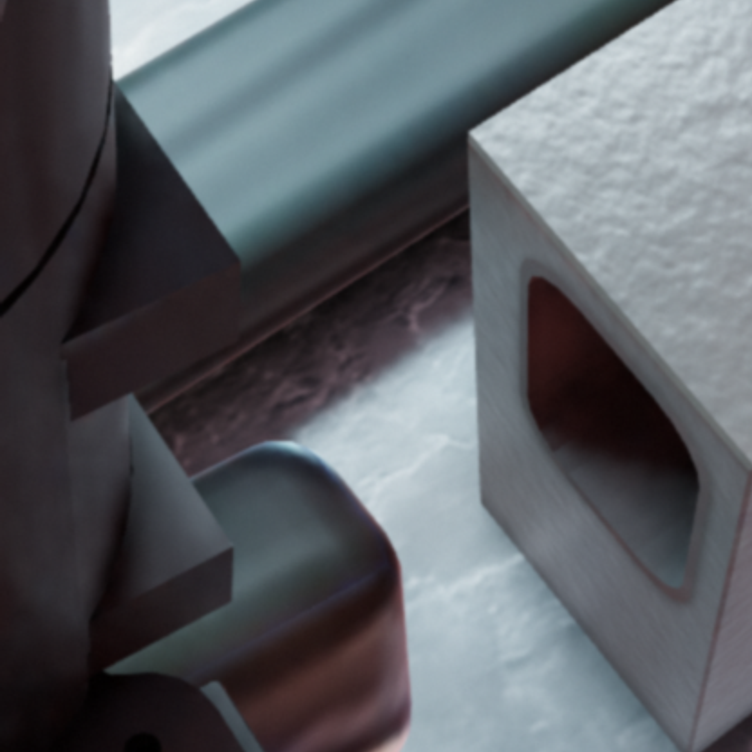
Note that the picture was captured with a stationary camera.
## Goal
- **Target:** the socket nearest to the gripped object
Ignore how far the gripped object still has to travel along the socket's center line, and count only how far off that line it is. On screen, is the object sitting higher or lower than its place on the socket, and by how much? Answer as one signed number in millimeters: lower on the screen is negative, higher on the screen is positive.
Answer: +2.2 mm
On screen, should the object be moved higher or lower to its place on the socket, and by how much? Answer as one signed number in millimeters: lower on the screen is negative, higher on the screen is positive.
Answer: -2.2 mm
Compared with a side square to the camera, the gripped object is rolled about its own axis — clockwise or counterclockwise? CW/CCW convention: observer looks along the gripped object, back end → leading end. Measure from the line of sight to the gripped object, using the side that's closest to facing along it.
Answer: Counterclockwise
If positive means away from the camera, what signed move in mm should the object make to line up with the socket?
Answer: -9.2 mm
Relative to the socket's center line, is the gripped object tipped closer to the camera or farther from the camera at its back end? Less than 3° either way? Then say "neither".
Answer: Closer
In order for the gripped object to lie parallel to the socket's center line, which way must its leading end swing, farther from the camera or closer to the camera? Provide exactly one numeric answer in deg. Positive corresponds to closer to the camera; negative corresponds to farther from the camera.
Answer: 6
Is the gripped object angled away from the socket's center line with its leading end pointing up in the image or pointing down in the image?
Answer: Down
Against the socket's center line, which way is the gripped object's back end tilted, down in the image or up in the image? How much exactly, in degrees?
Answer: Up, 6°
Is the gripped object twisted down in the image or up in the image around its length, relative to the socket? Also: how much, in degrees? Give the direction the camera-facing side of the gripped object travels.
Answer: Up, 13°
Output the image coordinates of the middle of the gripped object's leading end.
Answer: x=370, y=582
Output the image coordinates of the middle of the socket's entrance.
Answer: x=607, y=438
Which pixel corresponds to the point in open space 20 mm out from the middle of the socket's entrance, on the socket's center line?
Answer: x=475, y=531
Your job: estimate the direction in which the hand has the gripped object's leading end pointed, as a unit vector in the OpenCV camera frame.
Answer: [0.80, -0.42, 0.43]
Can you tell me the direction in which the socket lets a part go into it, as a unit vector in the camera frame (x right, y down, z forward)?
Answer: [0.78, -0.53, 0.34]
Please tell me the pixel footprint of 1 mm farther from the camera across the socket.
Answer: 2.2
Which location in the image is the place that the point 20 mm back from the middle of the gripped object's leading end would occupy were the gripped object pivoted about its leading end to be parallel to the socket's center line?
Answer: x=231, y=680
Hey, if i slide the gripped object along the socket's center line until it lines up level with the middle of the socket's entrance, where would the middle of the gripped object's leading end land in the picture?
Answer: x=581, y=435
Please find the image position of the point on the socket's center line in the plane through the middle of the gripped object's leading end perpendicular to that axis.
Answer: x=391, y=590
